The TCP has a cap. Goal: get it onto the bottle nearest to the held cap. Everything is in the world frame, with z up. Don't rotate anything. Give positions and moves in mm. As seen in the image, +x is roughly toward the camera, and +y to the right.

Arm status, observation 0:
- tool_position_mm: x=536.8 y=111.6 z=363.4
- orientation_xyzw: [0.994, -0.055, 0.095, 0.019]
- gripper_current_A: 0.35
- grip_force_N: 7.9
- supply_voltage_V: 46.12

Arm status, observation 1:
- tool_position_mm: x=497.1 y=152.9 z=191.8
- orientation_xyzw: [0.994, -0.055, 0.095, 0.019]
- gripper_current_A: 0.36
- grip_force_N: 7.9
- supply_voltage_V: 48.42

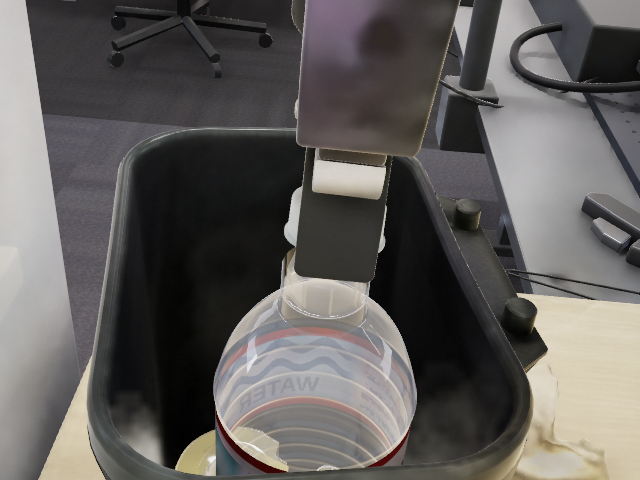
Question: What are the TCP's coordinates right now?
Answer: x=497.1 y=152.9 z=191.8
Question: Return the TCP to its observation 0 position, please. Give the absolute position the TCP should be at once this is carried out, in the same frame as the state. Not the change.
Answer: x=536.8 y=111.6 z=363.4
